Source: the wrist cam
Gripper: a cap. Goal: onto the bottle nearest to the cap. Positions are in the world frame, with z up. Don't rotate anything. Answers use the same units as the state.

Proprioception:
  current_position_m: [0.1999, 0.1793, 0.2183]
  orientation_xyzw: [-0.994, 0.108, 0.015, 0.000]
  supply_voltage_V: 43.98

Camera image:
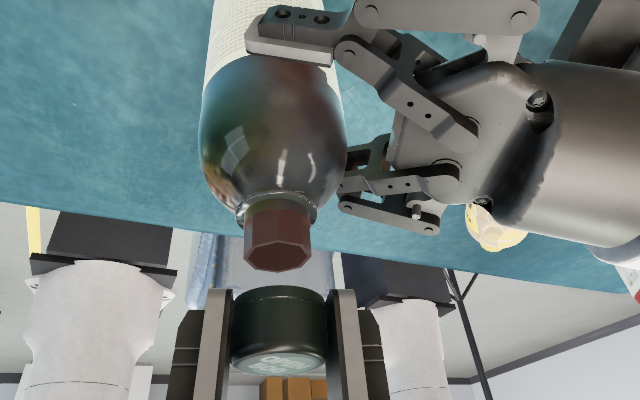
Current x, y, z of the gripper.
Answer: [0.1999, 0.1793, 0.2183]
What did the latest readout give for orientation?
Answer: [-0.994, 0.108, 0.015, 0.000]
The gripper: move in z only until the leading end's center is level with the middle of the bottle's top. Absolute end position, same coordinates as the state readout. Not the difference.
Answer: [0.1999, 0.1793, 0.1985]
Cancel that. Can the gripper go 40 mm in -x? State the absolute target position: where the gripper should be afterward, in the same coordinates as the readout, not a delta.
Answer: [0.1599, 0.1793, 0.2183]
